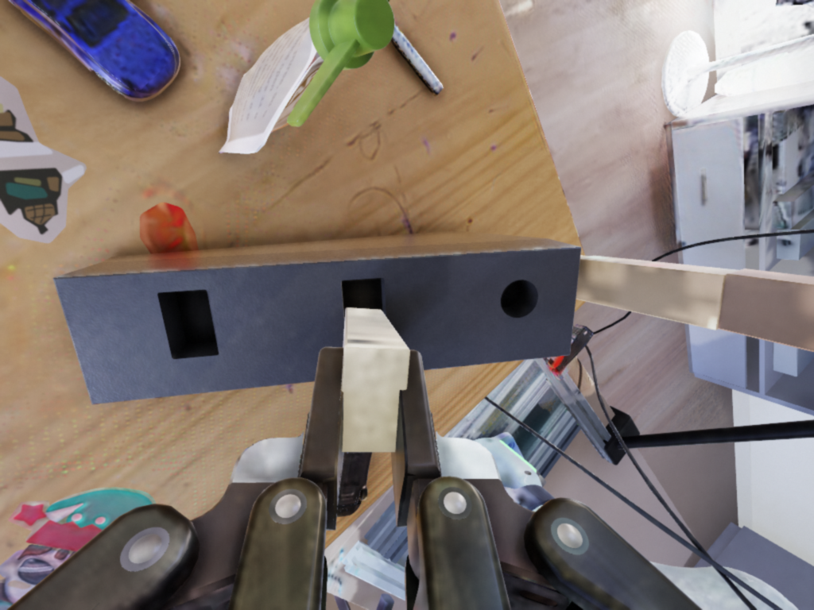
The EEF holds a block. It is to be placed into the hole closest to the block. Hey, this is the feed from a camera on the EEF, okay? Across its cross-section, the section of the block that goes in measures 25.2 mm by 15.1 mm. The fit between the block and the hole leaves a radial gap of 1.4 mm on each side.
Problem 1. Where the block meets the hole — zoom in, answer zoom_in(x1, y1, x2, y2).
zoom_in(80, 170, 480, 570)
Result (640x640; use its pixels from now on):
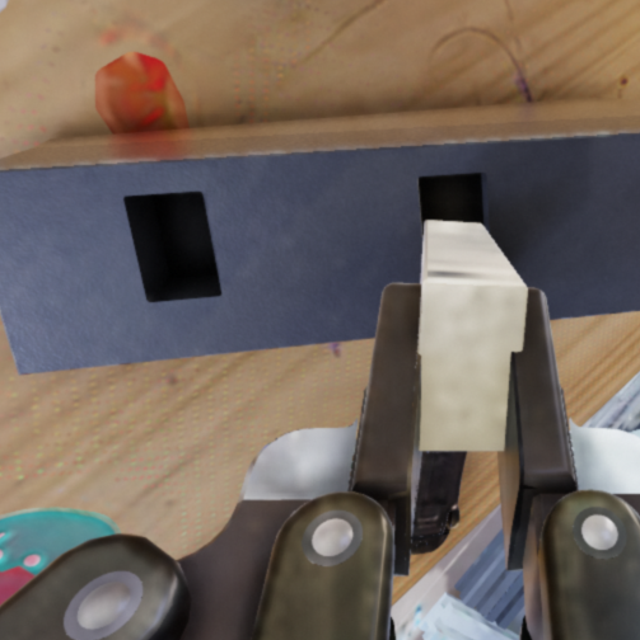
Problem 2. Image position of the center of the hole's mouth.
(455, 225)
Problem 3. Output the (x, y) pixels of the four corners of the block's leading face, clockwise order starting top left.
(424, 219), (482, 222), (475, 315), (418, 313)
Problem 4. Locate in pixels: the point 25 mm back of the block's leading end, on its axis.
(455, 291)
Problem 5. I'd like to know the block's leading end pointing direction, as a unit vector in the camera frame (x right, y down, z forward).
[-0.16, -0.12, 0.98]
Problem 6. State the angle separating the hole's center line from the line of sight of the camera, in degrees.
18°
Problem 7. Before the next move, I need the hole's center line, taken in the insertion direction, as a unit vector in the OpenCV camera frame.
[-0.17, -0.29, 0.94]
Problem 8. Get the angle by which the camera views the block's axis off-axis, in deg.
12°
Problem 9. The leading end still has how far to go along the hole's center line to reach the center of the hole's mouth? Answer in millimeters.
4.8 mm
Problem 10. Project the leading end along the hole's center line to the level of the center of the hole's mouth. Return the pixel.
(449, 261)
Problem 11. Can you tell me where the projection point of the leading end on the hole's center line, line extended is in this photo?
(456, 231)
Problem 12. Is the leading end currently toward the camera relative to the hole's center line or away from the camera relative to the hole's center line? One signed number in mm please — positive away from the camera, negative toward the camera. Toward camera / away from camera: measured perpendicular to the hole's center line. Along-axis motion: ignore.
+9.7
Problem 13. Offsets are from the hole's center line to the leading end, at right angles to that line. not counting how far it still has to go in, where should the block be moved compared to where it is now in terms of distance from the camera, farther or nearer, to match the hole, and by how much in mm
nearer, 9.7 mm
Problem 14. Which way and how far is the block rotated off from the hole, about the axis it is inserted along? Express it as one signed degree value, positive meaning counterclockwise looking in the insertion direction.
-8°
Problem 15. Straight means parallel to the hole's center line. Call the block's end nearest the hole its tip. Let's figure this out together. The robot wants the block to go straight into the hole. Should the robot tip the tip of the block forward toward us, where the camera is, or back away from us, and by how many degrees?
Forward toward us, 10 degrees.
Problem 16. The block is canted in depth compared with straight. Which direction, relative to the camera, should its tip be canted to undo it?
Toward the camera
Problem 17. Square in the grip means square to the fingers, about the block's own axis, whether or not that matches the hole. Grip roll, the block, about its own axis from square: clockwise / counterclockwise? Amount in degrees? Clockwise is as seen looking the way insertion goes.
clockwise, 1°
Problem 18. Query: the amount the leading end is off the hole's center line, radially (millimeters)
10.3 mm
